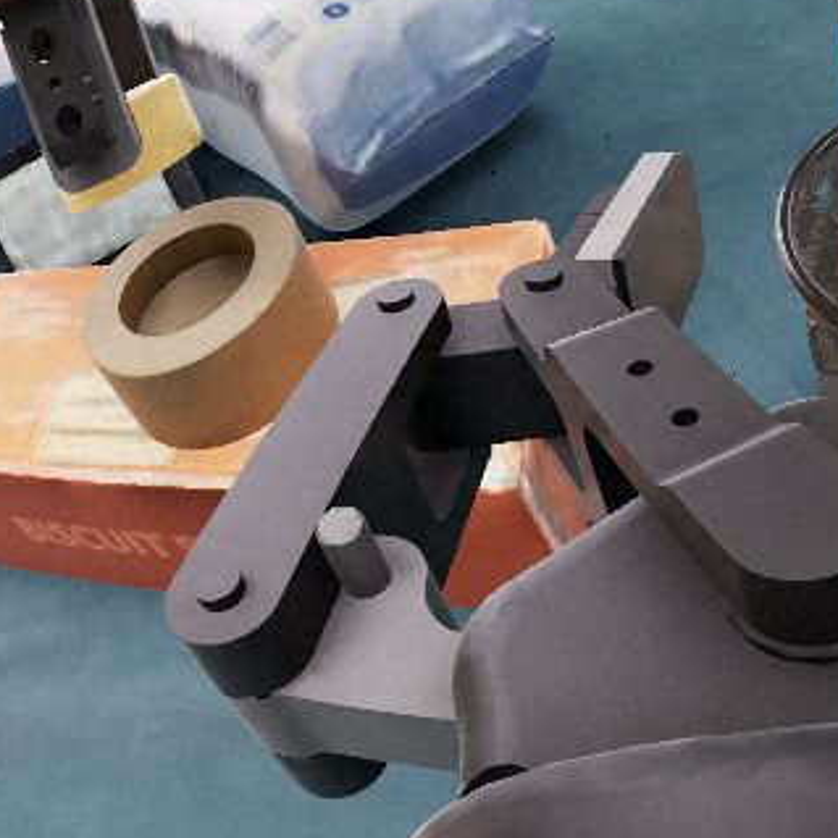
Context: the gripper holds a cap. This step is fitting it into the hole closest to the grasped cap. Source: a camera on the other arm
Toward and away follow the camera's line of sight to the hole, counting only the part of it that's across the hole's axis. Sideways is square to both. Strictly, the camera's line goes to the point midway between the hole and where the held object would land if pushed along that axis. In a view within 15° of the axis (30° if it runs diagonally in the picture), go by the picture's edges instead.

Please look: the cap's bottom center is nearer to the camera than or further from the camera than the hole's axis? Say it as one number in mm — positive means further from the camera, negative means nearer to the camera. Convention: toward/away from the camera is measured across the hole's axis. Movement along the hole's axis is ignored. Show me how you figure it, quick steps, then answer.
Bottom at x=136, y=173, hole at x=185, y=277
Gap along the axis ≈ 27.9 mm
Pushed straight in, it lands at x=186, y=265
Its miss has a component of 9.4 px further from the camera
Scale that way ≈ 1.99 px/mm
Offset = 9.4 / 1.99 = 4.7 mm
=> 4.7
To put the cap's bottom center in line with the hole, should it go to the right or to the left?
left
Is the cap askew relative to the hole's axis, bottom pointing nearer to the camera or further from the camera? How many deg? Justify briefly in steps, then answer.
If it were straight, the cap would be seen about 67° from end-on
It's seen about 83° from end-on
Its upper end leans 83 - 67 = 16° further from the camera, so its bottom points nearer to the camera
=> nearer, 16 degrees
